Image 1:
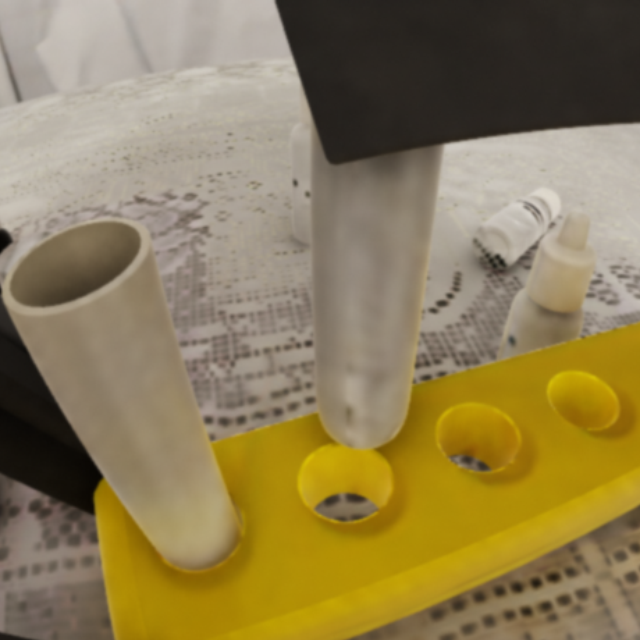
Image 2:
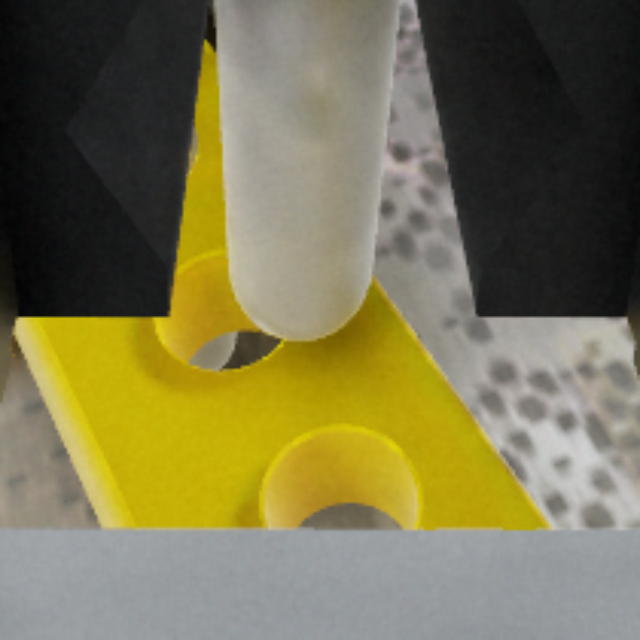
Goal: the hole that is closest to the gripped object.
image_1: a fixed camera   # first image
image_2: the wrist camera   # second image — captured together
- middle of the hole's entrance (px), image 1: [345, 480]
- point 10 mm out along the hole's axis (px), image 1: [345, 446]
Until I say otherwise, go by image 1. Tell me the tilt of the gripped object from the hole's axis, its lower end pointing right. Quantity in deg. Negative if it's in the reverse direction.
0
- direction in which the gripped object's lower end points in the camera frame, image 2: [-0.02, 0.71, 0.71]
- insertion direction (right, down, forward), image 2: [0.07, 0.70, 0.71]
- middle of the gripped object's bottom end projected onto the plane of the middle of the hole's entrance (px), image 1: [361, 440]
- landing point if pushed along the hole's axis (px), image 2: [302, 317]
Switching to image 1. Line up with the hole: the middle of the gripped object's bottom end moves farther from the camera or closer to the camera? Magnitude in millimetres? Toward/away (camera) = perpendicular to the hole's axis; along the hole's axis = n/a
8.7 mm closer
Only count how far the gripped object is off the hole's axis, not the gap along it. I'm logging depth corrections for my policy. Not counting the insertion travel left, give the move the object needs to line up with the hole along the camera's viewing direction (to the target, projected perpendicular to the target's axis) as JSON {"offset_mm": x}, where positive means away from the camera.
{"offset_mm": -8.7}
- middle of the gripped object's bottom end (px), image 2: [299, 297]
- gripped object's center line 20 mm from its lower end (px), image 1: [365, 337]
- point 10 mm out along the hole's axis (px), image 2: [215, 258]
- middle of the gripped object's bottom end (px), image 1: [361, 426]
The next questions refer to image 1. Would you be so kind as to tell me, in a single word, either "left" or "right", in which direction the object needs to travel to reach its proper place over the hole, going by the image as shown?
left
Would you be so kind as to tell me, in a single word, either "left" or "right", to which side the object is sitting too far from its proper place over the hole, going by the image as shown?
right
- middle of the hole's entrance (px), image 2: [226, 308]
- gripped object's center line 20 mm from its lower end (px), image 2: [302, 186]
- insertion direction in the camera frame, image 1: [-0.09, 0.66, 0.75]
